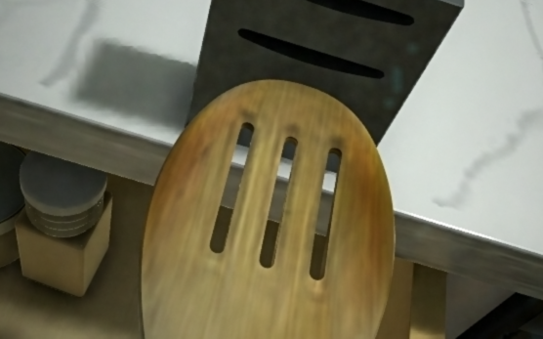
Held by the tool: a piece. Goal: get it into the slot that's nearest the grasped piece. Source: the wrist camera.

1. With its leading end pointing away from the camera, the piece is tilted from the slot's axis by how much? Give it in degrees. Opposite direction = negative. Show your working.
Leading end at (304, 85)
50 mm back along its center line: (272, 236)
If it were straight, that would be at (272, 235)
The difference has a component of 1.1 px away from the camera
At about 2.08 px/mm, that's 1.1 / 2.08 = 0.5 mm
Its back end leans asin(0.5 / 50) = 1° that way, so its leading end points towards the camera
Final answer: -1

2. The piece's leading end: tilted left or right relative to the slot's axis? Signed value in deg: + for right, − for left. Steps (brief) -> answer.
Leading end at (304, 85)
50 mm back along its center line: (272, 236)
If it were straight, that would be at (272, 235)
The difference has a component of 0.0 px left
At about 4.14 px/mm, that's 0.0 / 4.14 = 0.0 mm
Its back end leans asin(0.0 / 50) = 0° that way
Final answer: 0

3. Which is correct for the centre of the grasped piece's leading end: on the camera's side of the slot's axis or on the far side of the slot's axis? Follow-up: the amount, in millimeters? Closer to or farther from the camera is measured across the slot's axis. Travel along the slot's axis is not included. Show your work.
Leading end at (304, 85), slot at (310, 56)
Gap along the axis ≈ 15.7 mm
Pushed straight in, it lands at (311, 48)
Its miss has a component of 8.3 px towards the camera
Scale that way ≈ 2.38 px/mm
Offset = 8.3 / 2.38 = 3.5 mm
Final answer: Camera's side, 3.5 mm
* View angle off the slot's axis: 45°
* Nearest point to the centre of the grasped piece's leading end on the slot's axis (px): (302, 94)
